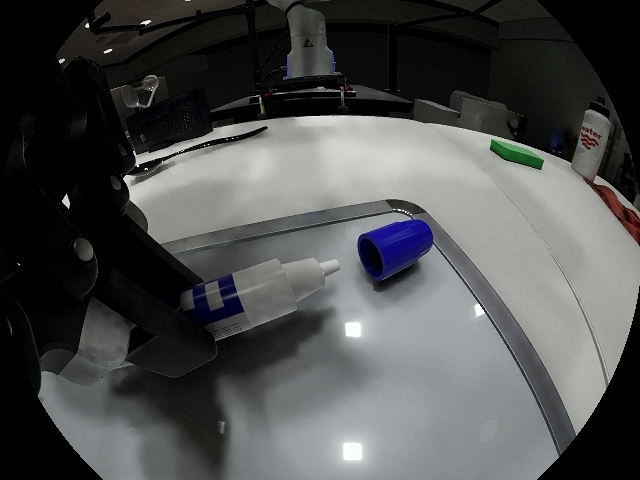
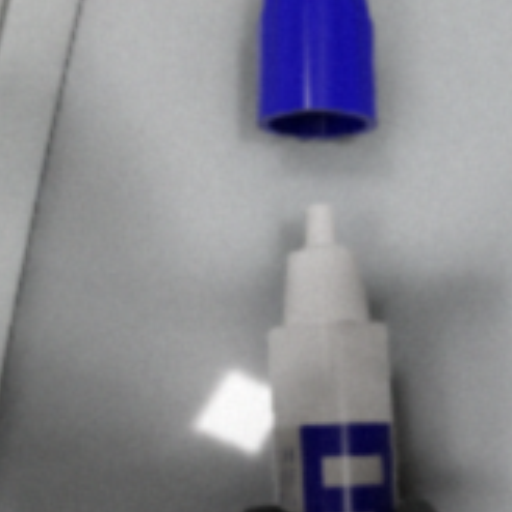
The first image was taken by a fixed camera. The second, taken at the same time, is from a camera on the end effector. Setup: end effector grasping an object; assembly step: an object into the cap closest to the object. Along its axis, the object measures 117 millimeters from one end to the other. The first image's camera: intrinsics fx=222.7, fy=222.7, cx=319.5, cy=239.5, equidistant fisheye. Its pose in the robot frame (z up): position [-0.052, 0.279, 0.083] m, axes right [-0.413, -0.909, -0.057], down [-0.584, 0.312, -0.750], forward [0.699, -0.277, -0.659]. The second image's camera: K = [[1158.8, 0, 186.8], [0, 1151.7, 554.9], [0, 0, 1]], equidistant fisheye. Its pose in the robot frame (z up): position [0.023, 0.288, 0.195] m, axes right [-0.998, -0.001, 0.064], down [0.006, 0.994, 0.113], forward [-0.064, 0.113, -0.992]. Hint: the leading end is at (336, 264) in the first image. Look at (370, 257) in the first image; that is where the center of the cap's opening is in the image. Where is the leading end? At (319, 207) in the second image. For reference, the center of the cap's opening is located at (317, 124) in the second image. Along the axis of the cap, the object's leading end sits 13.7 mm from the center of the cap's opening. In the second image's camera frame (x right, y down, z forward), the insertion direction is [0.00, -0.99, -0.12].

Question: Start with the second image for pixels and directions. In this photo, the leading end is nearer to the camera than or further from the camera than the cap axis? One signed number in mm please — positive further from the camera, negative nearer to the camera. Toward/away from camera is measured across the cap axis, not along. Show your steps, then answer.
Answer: The second image: leading end at (319, 207), cap at (317, 124)
The first image: leading end at (336, 264), cap at (370, 257)
Let g be the gap along the axis, d the offset away from the second image's camera, and s the offset to the right in the second image
s ≈ 0.1 mm
In the second image it looks 12.5 mm out along the axis: 0.97 g + 0.26 d = 12.5
In the first image it looks -2.2 mm across the axis (down is positive): 0.73 d + 0.68 s = -2.2
Solving: g = 13.7 mm, d = -3.1 mm
Answer: -3.1
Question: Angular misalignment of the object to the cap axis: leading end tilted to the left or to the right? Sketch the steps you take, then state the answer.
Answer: Leading end at (319, 207)
30 mm back along its center line: (331, 407)
If it were straight, that would be at (319, 407)
The difference has a component of 11.6 px to the right
At about 6.83 px/mm, that's 11.6 / 6.83 = 1.7 mm
Its tail end leans asin(1.7 / 30) = 3° that way, so its leading end points to the left
Answer: left
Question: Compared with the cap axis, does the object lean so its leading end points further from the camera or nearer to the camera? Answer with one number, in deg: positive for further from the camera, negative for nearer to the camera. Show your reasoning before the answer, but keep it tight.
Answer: If it were straight, the object would be seen about 79° from end-on
It's seen about 77° from end-on
Its tail end leans 79 - 77 = 2° nearer to the camera, so its leading end points further from the camera
Answer: 2
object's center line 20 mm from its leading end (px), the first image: (280, 286)
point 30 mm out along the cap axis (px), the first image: (293, 288)
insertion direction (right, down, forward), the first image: [0.91, -0.31, 0.27]
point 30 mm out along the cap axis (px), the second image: (318, 317)
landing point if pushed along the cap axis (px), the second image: (318, 119)
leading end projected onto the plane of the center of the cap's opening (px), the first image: (370, 251)
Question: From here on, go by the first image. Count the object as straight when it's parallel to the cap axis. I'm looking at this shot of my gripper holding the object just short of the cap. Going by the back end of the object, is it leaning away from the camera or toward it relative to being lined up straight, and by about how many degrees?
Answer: Toward the camera, 4°
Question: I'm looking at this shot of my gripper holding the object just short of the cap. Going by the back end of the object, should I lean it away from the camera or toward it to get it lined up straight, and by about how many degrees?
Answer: Away from the camera, 4°
